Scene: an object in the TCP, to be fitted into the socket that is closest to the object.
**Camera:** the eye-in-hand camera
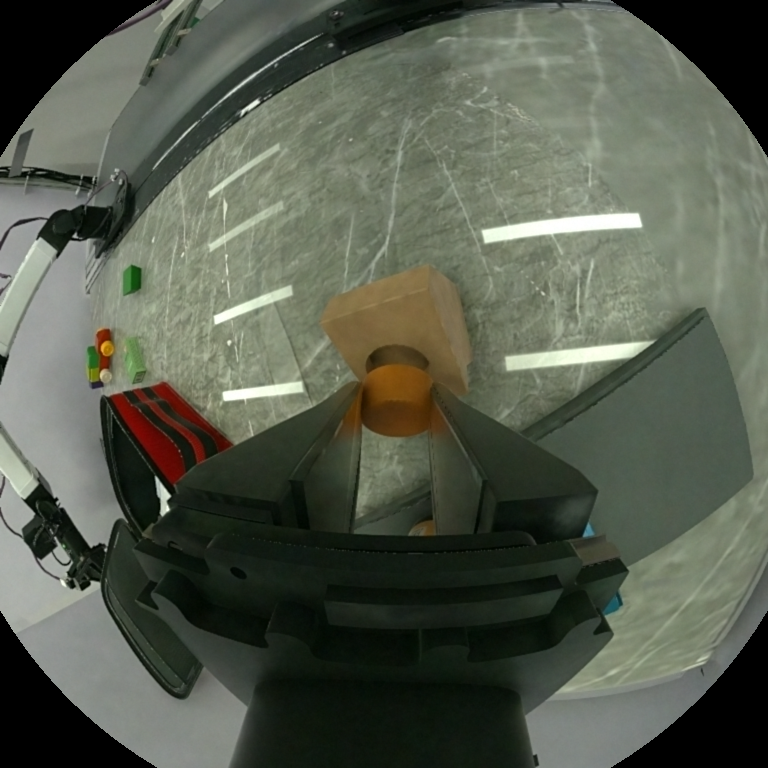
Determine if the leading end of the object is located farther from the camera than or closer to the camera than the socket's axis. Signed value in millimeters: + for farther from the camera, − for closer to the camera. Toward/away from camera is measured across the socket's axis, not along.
-6

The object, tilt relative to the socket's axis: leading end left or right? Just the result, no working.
Left

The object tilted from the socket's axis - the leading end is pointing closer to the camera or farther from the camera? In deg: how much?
Closer, 5.2°

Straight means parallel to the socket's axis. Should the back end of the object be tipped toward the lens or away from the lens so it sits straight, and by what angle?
Toward the lens, 5.2°

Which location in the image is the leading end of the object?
(398, 387)

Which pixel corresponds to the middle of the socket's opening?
(397, 369)

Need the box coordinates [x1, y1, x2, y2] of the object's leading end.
[362, 364, 433, 407]

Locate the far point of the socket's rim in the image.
(395, 391)

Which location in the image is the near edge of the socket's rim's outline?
(401, 344)

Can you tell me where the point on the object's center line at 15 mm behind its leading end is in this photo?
(397, 420)

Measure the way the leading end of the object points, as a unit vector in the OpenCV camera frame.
[0.05, -0.80, 0.60]

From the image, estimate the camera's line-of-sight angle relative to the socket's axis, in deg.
44.8°

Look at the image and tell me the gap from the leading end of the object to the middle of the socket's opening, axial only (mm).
16 mm

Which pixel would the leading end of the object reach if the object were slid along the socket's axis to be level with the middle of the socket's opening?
(401, 360)
